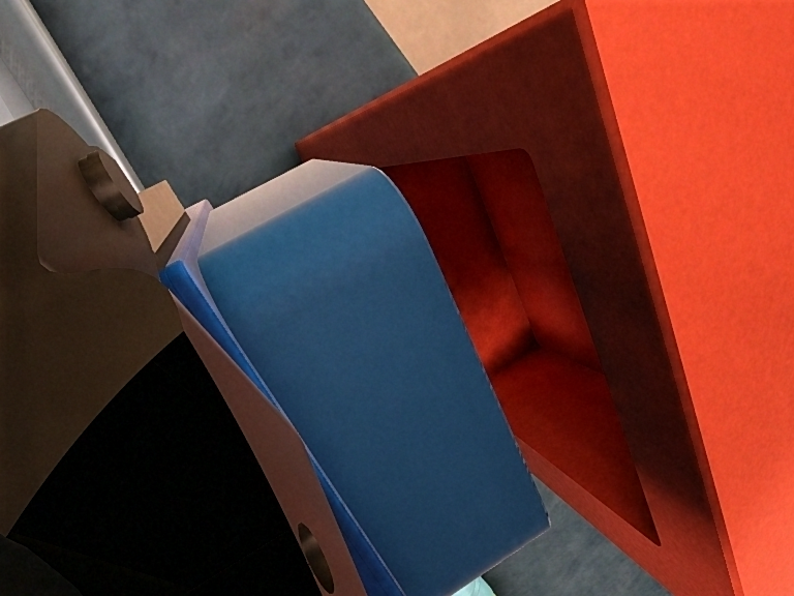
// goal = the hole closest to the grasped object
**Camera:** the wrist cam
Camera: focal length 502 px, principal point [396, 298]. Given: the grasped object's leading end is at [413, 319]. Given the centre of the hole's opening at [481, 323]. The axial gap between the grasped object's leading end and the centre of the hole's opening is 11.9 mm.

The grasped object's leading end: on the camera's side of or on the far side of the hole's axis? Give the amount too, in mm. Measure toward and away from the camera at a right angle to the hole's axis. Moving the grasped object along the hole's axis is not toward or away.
4.7 mm to the camera's side

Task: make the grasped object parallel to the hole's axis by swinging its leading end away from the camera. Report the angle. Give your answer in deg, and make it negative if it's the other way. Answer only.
4

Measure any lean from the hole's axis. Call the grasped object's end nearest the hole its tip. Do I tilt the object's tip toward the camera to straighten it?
No.

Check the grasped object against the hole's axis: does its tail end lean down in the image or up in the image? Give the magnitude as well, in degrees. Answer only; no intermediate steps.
1 degree up

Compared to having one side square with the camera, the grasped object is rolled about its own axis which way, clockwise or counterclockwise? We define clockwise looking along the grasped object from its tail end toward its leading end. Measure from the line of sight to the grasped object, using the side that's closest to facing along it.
Clockwise

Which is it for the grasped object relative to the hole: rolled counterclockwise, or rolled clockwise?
Clockwise

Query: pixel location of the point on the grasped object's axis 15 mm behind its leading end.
[339, 362]

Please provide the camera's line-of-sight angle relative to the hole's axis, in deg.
71

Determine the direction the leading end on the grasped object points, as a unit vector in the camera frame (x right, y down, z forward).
[0.86, -0.49, 0.14]

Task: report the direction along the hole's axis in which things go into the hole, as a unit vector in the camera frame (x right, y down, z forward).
[0.84, -0.49, 0.22]

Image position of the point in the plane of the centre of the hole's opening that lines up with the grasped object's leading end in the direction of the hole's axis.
[468, 286]
